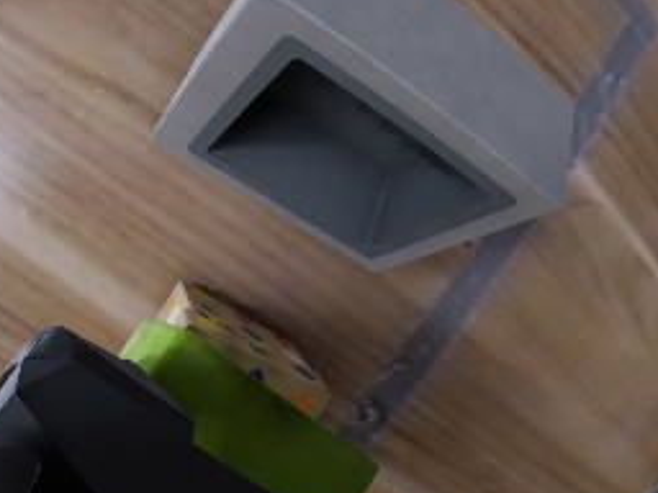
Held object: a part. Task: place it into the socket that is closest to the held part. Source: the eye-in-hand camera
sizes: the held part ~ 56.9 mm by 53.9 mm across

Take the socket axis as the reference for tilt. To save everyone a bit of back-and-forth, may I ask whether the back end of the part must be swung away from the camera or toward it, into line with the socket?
Toward
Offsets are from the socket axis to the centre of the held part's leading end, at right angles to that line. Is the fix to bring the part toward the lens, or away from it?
Toward the lens, 14.8 mm.
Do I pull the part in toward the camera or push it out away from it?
Pull it in toward the camera, 14.8 mm.
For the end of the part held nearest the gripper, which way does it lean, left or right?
left
